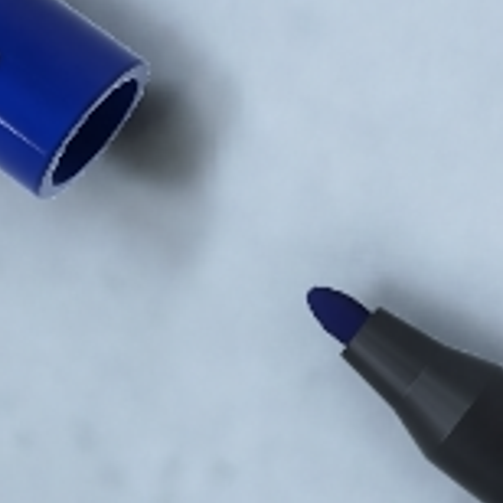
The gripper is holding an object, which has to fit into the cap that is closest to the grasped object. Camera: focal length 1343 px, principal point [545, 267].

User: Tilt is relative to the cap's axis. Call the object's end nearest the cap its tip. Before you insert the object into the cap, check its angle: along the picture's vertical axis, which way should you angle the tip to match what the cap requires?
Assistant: Down
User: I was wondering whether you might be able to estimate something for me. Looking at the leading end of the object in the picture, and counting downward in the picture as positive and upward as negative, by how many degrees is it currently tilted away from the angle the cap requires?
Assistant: -2°
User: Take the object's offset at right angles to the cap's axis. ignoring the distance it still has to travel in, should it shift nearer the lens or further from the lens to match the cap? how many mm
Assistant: nearer the lens, 3.5 mm
